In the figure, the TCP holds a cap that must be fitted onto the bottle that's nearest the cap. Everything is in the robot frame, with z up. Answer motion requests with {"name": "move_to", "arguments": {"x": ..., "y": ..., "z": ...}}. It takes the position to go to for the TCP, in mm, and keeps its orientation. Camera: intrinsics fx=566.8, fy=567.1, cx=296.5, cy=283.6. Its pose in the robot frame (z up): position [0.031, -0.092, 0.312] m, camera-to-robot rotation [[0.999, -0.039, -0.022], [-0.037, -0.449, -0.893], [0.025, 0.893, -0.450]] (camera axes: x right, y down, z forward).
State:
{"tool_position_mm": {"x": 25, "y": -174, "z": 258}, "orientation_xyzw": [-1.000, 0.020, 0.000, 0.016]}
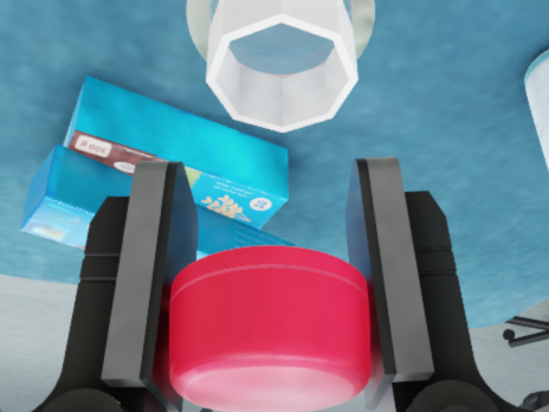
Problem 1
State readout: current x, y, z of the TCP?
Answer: {"x": 25, "y": -174, "z": 258}
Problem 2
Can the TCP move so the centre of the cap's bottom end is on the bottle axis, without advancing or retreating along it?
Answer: {"name": "move_to", "arguments": {"x": 28, "y": -162, "z": 258}}
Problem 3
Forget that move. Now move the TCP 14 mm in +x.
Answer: {"name": "move_to", "arguments": {"x": 39, "y": -174, "z": 258}}
